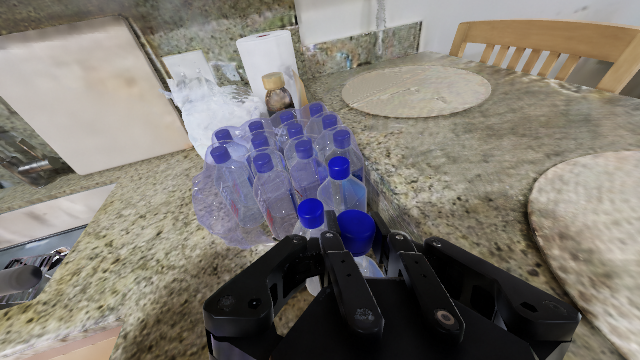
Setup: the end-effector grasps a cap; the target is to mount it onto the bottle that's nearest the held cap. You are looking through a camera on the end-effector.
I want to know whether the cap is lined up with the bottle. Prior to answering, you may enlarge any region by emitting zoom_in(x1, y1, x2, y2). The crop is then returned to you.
zoom_in(310, 190, 410, 290)
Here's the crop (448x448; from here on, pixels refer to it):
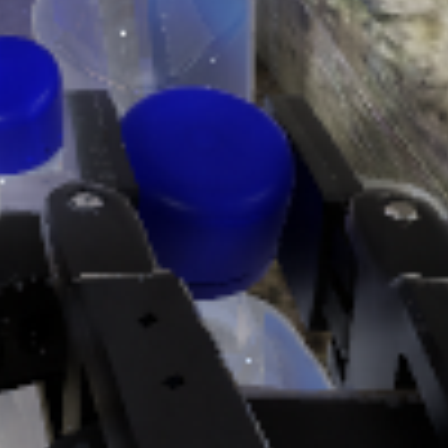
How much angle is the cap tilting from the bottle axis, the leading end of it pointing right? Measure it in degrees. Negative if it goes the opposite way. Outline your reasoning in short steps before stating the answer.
Leading end at (189, 226)
20 mm back along its center line: (204, 141)
If it were straight, that would be at (184, 154)
The difference has a component of 21.5 px right
At about 6.5 px/mm, that's 21.5 / 6.5 = 3.3 mm
Its top leans asin(3.3 / 20) = 9° that way, so its leading end points left
Final answer: -9
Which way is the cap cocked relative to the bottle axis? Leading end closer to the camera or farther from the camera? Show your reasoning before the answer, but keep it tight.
If it were straight, the cap would be seen about 32° from end-on
It's seen about 40° from end-on
Its top leans 40 - 32 = 8° farther from the camera, so its leading end points closer to the camera
Final answer: Closer
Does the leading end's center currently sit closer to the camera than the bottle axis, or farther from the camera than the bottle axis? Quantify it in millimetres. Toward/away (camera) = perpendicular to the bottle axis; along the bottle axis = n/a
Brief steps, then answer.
Leading end at (189, 226), bottle at (192, 325)
Gap along the axis ≈ 27.9 mm
Pushed straight on, it lands at (194, 308)
Its miss has a component of 16.6 px farther from the camera
Scale that way ≈ 5.11 px/mm
Offset = 16.6 / 5.11 = 3.2 mm
Final answer: Farther, 3.2 mm
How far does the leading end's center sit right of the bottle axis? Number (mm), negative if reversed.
0.6
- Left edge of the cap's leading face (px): (102, 219)
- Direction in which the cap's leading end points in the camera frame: [-0.04, 0.82, 0.57]
